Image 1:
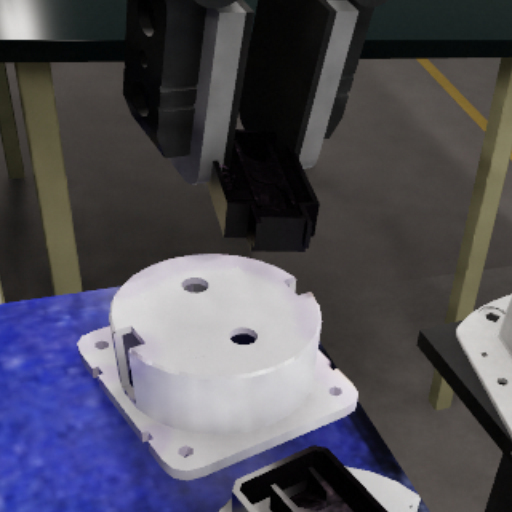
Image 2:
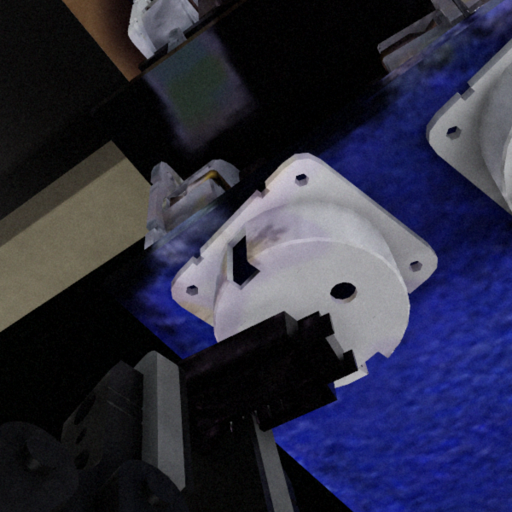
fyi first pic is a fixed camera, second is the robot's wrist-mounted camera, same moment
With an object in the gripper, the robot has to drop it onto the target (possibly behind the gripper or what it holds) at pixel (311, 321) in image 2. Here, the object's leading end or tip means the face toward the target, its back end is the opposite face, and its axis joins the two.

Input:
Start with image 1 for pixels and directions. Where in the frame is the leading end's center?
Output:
x=257, y=204

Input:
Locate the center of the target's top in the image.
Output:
x=218, y=309

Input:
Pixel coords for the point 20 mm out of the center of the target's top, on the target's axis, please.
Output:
x=217, y=224

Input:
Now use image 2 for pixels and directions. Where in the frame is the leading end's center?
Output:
x=253, y=369

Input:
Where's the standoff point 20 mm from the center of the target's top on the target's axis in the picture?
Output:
x=324, y=387

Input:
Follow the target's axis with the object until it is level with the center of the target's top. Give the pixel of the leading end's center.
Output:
x=247, y=311

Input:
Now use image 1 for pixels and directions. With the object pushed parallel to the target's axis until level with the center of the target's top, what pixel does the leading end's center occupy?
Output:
x=255, y=278

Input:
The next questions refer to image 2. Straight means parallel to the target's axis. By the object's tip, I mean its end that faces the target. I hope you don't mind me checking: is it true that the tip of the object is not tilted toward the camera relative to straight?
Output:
Yes

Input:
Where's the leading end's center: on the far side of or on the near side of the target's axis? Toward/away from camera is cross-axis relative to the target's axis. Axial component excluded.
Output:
near side

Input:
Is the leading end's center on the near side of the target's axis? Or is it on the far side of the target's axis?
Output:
near side

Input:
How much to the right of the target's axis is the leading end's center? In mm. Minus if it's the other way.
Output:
-13

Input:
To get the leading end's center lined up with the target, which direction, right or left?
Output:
right

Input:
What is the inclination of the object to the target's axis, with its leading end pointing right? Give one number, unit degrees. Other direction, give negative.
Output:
1

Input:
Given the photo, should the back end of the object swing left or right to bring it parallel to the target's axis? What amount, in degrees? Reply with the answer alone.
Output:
1° right

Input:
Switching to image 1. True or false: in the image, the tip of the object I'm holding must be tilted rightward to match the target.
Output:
True

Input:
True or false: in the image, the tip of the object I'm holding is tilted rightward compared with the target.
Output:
False
